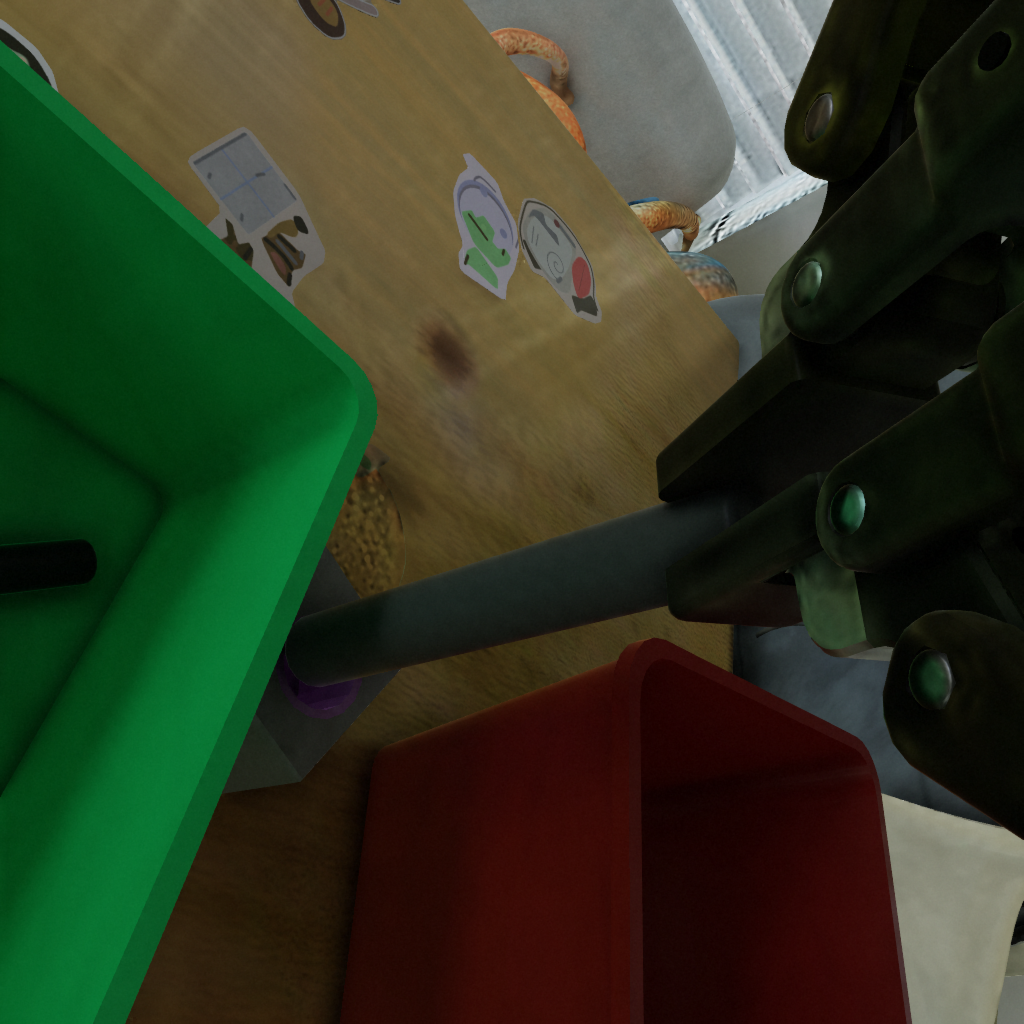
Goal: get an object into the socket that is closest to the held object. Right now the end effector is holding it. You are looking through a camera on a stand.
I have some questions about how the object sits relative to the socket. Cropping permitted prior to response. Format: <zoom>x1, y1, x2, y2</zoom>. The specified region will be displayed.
<zoom>160, 510, 450, 800</zoom>
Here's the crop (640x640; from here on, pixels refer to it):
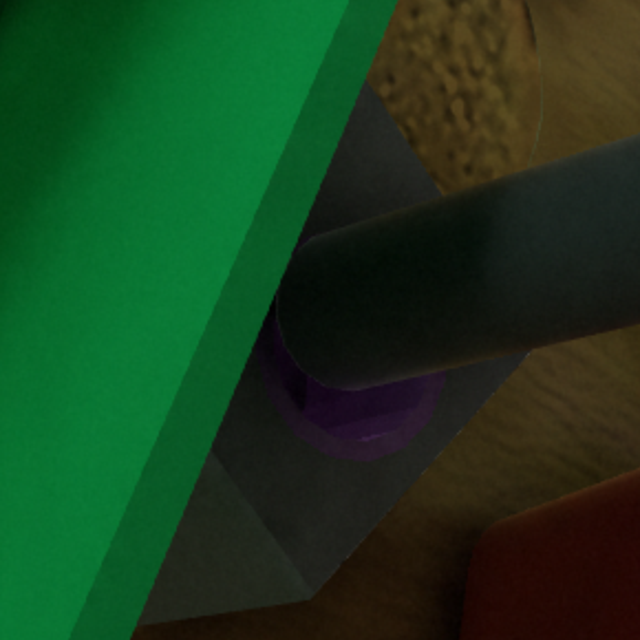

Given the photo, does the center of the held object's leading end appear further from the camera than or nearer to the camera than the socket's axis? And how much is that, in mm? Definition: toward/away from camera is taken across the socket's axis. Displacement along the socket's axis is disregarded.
3.6 mm nearer

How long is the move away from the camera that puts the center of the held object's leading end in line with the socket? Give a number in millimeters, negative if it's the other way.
3.6

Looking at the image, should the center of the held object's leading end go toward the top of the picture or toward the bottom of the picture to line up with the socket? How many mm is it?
3.5 mm down

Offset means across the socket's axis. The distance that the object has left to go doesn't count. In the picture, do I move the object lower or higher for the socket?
Move it lower in the picture.

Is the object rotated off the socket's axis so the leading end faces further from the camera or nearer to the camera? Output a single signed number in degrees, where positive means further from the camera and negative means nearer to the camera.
-1

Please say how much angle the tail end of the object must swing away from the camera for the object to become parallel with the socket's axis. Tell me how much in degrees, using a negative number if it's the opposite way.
-1

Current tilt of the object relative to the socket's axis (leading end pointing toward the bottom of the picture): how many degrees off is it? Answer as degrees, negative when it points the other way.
-1

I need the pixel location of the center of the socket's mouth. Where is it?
[355, 342]

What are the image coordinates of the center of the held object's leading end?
[334, 313]

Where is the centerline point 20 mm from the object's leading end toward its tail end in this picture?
[468, 276]

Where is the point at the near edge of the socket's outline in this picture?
[276, 366]

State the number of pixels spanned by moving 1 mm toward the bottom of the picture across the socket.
9.9

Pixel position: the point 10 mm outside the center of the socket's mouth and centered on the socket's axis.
[417, 325]

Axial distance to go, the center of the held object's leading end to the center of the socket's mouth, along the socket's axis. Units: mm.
2.6 mm

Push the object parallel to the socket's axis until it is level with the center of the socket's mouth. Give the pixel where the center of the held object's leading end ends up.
[318, 317]
